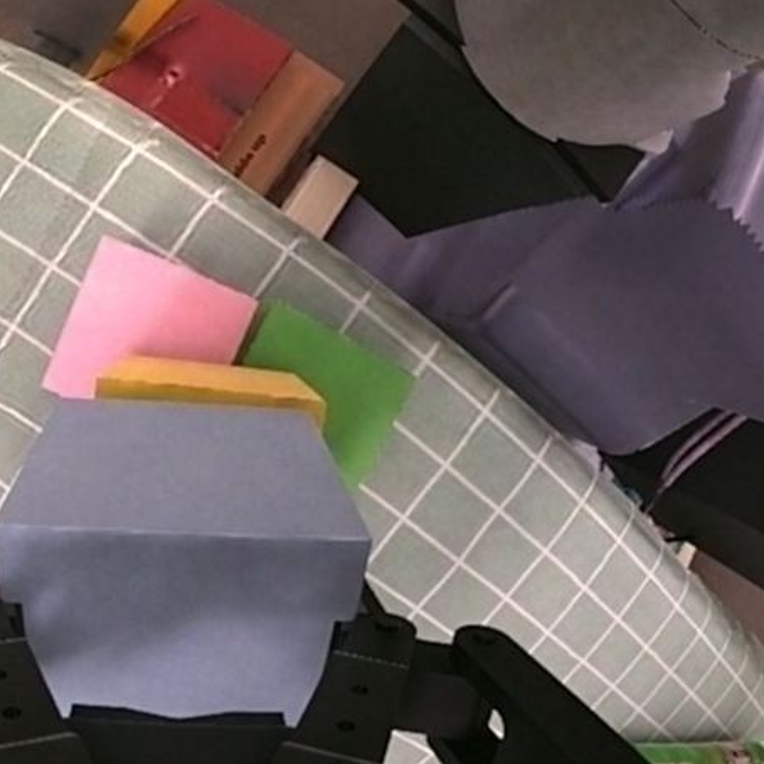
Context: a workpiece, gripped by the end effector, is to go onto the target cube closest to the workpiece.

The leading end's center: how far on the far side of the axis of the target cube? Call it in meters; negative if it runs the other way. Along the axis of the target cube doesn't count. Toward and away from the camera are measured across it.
0.0008
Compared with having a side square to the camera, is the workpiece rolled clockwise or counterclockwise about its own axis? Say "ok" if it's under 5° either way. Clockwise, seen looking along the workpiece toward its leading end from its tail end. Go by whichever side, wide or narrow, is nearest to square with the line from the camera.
ok
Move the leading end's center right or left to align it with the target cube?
right
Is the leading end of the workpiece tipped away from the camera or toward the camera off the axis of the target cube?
toward
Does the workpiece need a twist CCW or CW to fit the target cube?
It needs a 3° twist CW.
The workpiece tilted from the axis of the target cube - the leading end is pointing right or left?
left
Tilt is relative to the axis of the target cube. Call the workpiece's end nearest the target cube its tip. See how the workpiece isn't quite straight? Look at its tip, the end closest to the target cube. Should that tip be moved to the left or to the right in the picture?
Right
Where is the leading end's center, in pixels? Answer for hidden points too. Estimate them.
[180, 511]
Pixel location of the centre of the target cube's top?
[198, 500]
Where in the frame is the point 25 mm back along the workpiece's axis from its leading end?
[178, 558]
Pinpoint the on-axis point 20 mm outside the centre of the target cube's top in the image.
[198, 523]
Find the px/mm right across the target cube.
3.2
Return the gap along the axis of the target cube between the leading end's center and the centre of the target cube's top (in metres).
0.0090 m
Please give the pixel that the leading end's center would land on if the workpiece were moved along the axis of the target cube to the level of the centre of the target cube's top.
[181, 502]
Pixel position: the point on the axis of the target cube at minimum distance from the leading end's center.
[198, 510]
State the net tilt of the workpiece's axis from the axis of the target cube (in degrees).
10°
